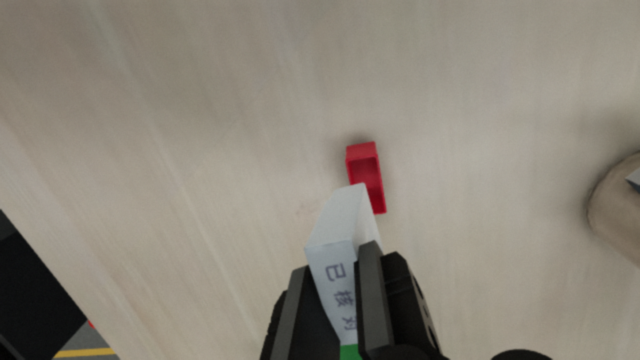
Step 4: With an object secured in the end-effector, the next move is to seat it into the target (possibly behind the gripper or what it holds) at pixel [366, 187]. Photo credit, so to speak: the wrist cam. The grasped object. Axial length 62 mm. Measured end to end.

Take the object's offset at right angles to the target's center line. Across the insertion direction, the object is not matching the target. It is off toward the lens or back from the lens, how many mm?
Back from the lens, 2.8 mm.
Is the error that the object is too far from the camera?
Yes
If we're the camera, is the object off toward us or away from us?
away from us
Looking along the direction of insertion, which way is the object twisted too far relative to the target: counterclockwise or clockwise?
counterclockwise
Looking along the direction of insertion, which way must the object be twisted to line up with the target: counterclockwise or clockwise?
clockwise
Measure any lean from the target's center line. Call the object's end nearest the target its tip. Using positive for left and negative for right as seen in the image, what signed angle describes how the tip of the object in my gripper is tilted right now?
-4°
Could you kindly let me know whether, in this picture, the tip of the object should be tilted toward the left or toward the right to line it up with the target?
The tip should be tilted toward the left.
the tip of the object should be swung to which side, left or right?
left
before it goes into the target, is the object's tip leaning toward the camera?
no
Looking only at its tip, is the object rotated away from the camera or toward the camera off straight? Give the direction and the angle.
Away from the camera, 13°
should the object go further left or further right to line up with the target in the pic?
further right
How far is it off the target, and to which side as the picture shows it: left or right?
4.8 mm to the left
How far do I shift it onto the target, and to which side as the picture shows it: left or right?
4.8 mm to the right
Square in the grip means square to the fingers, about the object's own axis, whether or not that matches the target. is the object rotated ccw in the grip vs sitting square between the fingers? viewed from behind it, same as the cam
no
